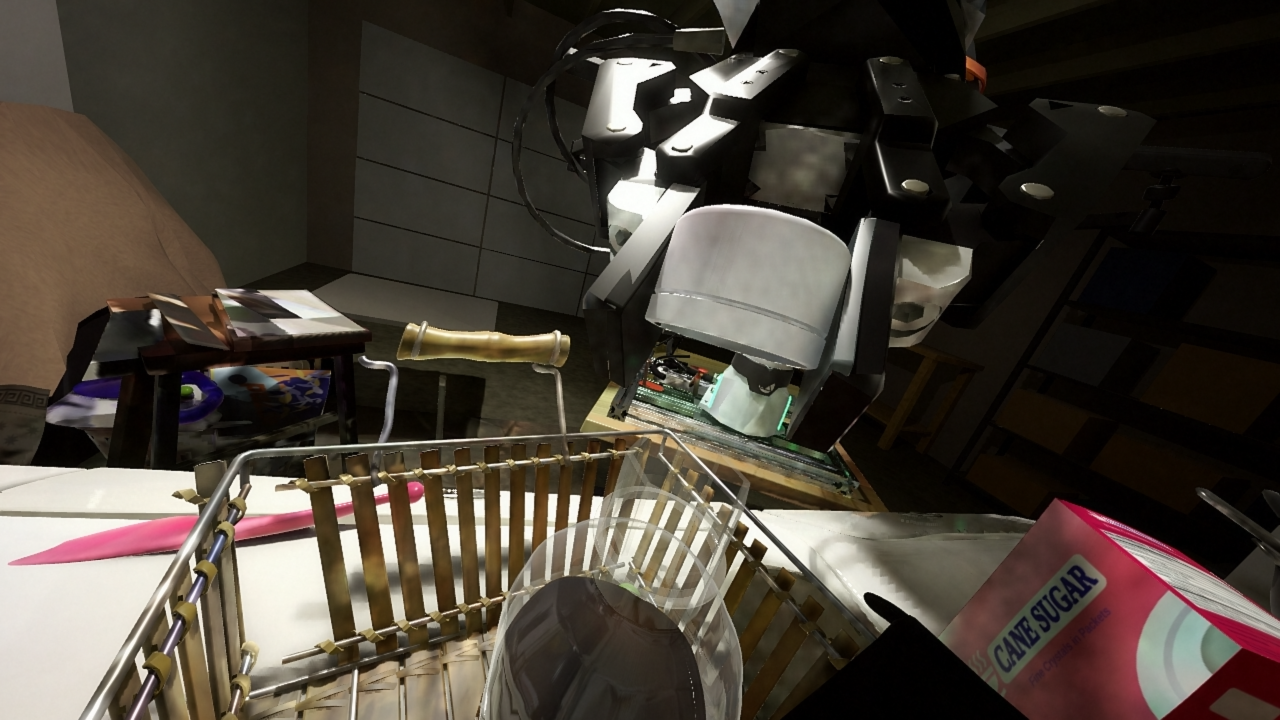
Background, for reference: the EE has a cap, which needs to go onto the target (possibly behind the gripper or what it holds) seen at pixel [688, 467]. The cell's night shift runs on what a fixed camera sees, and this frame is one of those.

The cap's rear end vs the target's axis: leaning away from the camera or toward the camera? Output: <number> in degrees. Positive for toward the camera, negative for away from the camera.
-15.0
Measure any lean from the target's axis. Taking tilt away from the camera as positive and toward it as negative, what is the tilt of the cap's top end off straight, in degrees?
+15.0°
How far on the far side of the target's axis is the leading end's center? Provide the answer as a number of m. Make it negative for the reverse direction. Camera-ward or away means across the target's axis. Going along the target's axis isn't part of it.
-0.003
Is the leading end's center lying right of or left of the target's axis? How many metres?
Left, 0.001 m
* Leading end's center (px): (726,344)
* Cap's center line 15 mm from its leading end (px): (752,263)
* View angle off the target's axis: 59.8°
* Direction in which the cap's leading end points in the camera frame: [-0.30, 0.95, 0.04]
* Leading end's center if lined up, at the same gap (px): (734,344)
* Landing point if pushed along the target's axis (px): (679,471)
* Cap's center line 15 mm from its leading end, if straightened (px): (756,261)
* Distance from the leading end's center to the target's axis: 0.003 m
